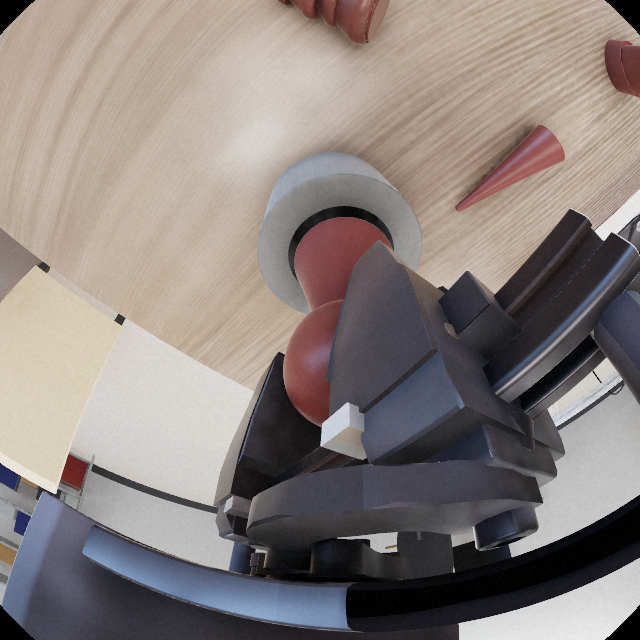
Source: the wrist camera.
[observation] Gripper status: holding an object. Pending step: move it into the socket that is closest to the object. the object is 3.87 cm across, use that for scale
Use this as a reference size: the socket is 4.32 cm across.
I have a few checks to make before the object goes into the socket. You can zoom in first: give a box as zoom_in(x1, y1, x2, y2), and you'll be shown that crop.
zoom_in(230, 120, 440, 330)
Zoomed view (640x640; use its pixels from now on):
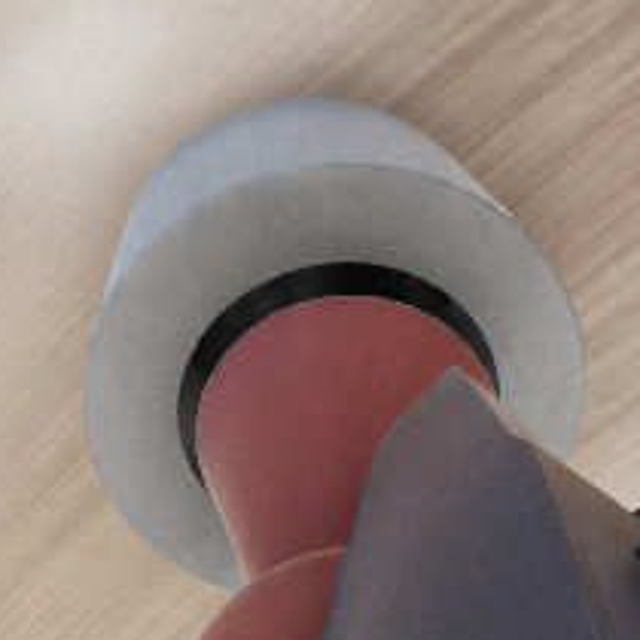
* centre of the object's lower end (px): (348, 432)
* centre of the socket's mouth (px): (341, 416)
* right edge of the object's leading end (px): (494, 404)
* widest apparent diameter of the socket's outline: 325 px
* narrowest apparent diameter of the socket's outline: 279 px
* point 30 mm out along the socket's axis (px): (373, 555)
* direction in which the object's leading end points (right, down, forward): [0.02, -0.63, 0.78]
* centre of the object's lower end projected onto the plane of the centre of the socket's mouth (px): (344, 417)
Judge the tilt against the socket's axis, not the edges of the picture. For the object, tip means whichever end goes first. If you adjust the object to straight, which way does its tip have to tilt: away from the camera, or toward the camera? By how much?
Toward the camera, 4 degrees
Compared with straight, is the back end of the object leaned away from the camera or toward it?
Toward the camera
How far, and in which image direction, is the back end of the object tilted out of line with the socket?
4° to the left
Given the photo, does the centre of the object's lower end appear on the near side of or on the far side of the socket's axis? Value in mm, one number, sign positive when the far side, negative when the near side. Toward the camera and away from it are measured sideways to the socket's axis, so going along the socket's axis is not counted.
0
